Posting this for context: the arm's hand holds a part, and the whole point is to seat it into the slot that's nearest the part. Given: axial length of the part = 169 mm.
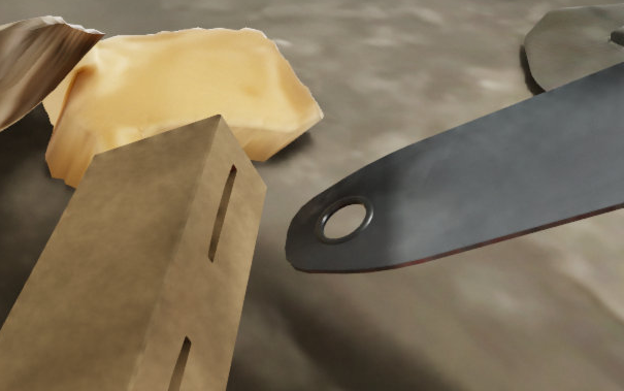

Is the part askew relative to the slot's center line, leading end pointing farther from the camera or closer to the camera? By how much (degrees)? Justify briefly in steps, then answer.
If it were straight, the part would be seen about 68° from end-on
It's seen about 63° from end-on
Its tail end leans 68 - 63 = 5° closer to the camera, so its leading end points farther from the camera
Answer: 5° farther

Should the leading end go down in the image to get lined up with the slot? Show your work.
Leading end at (287, 241), slot at (222, 208)
Gap along the axis ≈ 5.3 mm
Pushed straight in, it lands at (259, 246)
Its miss has a component of 44.8 px down in the image
Scale that way ≈ 5.97 px/mm
Offset = 44.8 / 5.97 = 7.5 mm
Answer: no

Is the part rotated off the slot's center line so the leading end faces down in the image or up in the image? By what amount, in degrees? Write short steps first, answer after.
Leading end at (287, 241)
30 mm back along its center line: (463, 181)
If it were straight, that would be at (477, 204)
The difference has a component of 25.8 px up in the image
At about 7.12 px/mm, that's 25.8 / 7.12 = 3.6 mm
Its tail end leans asin(3.6 / 30) = 7° that way, so its leading end points down in the image
Answer: 7° down

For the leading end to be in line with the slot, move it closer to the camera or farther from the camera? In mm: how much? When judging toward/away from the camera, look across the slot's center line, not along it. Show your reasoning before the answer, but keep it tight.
Leading end at (287, 241), slot at (222, 208)
Gap along the axis ≈ 5.3 mm
Pushed straight in, it lands at (259, 246)
Its miss has a component of 25.8 px farther from the camera
Scale that way ≈ 2.54 px/mm
Offset = 25.8 / 2.54 = 10.2 mm
Answer: 10.2 mm closer
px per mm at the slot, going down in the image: 6.1
